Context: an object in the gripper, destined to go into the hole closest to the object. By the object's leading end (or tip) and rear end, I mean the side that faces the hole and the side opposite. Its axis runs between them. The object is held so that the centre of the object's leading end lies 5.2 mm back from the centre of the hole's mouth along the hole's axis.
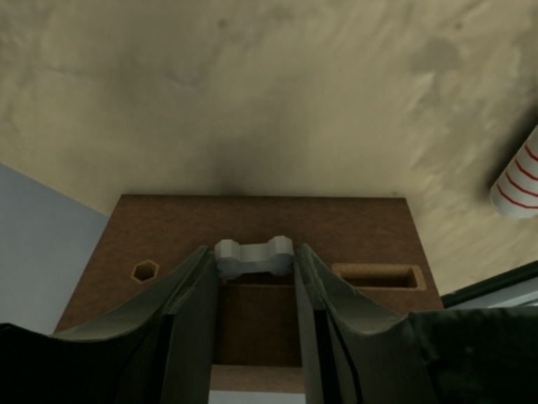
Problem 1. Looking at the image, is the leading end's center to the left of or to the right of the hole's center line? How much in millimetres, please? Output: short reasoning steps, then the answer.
Leading end at (255, 268), hole at (259, 273)
Gap along the axis ≈ 5.2 mm
Pushed straight in, it lands at (255, 275)
Its miss has a component of 3.9 px to the left
Scale that way ≈ 2.22 px/mm
Offset = 3.9 / 2.22 = 1.8 mm
Final answer: Left, 1.8 mm
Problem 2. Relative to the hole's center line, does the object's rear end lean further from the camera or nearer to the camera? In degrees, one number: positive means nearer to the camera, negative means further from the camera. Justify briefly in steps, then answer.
If it were straight, the object would be seen about 34° from end-on
It's seen about 30° from end-on
Its rear end leans 34 - 30 = 4° nearer to the camera, so its leading end points further from the camera
Final answer: 4
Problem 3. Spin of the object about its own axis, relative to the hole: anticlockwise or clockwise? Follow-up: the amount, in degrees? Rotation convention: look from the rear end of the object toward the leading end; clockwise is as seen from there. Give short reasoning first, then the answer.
Across its leading end, its midline runs from (222, 271) to (288, 266)
Matched to the hole, that would run from (222, 267) to (288, 269)
So it's rolled about 6° anticlockwise
Final answer: Anticlockwise, 6°
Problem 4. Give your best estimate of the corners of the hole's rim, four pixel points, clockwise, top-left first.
(225, 263), (296, 264), (296, 285), (222, 283)
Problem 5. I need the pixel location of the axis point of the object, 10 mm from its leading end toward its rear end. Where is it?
(254, 256)
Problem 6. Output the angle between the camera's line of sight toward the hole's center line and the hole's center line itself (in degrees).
33°
